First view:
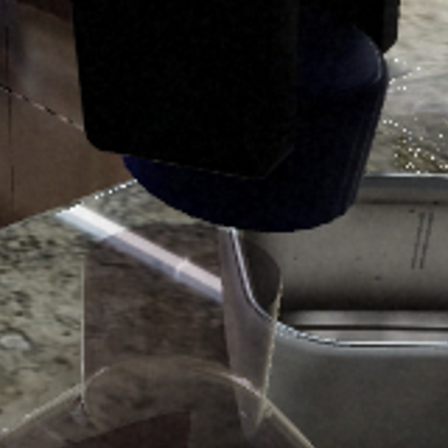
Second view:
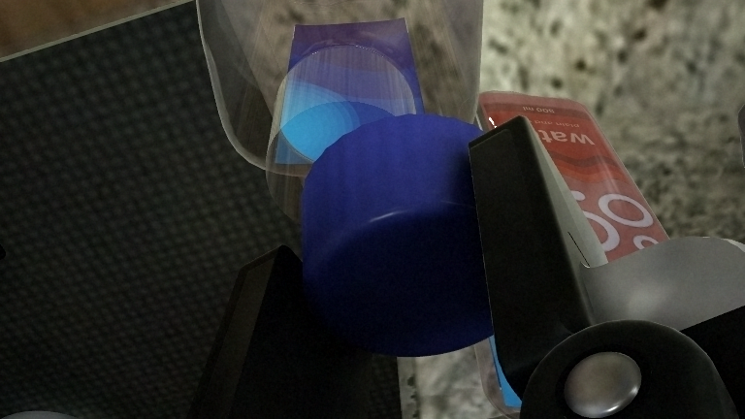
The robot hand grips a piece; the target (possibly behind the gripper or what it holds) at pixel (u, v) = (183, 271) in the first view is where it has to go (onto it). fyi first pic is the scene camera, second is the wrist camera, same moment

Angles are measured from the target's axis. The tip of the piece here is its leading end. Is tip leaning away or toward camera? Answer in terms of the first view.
away
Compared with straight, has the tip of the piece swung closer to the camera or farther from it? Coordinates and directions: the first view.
farther
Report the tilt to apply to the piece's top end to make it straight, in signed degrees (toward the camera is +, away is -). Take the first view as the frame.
-5.4°
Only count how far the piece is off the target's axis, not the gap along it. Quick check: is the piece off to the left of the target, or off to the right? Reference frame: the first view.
It's off to the right.
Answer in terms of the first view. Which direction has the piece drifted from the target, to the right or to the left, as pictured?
It has drifted to the right.
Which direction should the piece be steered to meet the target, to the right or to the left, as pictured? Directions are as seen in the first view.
It should be steered to the left.
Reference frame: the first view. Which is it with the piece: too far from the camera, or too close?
Too far from the camera, 7.5 mm.
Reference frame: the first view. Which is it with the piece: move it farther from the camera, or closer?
Move it closer to the camera, 7.5 mm.
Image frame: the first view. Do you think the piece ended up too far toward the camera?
No
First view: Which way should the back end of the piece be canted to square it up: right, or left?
It should be canted left.
